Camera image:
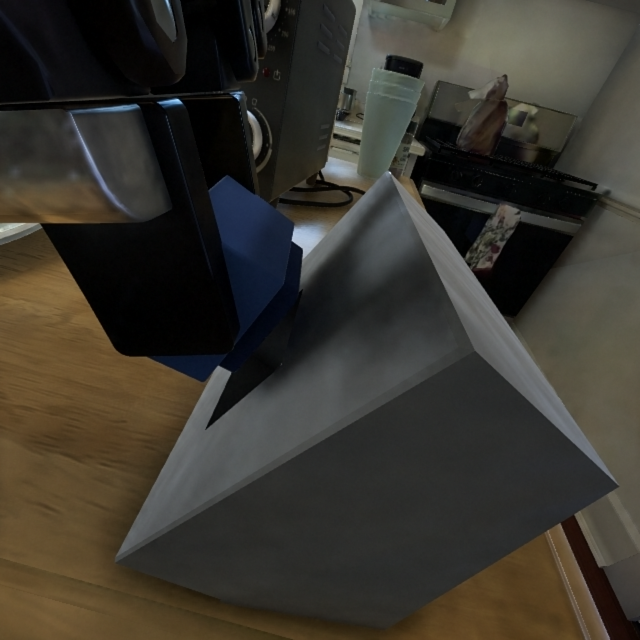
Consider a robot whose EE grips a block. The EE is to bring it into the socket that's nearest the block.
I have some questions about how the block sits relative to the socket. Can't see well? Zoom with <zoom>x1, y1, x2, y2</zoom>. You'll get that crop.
<zoom>90, 170, 480, 560</zoom>
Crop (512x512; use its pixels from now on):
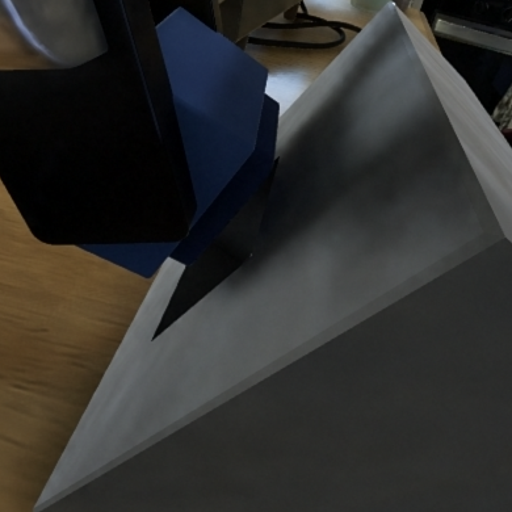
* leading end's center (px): (236, 181)
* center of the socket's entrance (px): (219, 242)
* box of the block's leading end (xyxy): [185, 98, 281, 274]
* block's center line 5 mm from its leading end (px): (212, 166)
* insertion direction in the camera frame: [0.75, 0.58, 0.32]
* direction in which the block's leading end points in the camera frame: [0.79, 0.50, 0.36]
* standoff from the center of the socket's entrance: 7 mm
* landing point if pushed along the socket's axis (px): (264, 201)
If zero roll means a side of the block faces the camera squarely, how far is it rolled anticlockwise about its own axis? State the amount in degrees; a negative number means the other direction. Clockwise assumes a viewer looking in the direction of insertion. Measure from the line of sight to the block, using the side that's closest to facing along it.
-33
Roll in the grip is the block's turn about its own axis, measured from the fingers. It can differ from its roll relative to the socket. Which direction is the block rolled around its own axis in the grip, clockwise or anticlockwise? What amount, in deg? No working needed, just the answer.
anticlockwise, 2°
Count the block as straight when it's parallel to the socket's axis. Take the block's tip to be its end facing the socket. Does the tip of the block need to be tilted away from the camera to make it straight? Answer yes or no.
no
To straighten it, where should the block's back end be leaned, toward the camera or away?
It should be leaned away from the camera.
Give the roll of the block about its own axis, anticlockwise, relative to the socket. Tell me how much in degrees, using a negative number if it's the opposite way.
3
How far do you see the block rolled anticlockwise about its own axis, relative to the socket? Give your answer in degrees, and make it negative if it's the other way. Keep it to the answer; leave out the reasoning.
3
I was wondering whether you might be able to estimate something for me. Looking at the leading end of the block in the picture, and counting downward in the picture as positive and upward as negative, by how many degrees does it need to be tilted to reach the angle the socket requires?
+6°
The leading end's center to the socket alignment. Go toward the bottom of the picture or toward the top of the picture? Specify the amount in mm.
down, 12 mm
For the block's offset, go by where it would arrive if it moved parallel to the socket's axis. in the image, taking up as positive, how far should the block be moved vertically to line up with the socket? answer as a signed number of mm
-12 mm
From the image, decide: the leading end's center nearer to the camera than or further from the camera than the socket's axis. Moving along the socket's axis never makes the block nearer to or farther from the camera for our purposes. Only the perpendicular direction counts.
nearer
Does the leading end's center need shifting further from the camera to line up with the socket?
yes
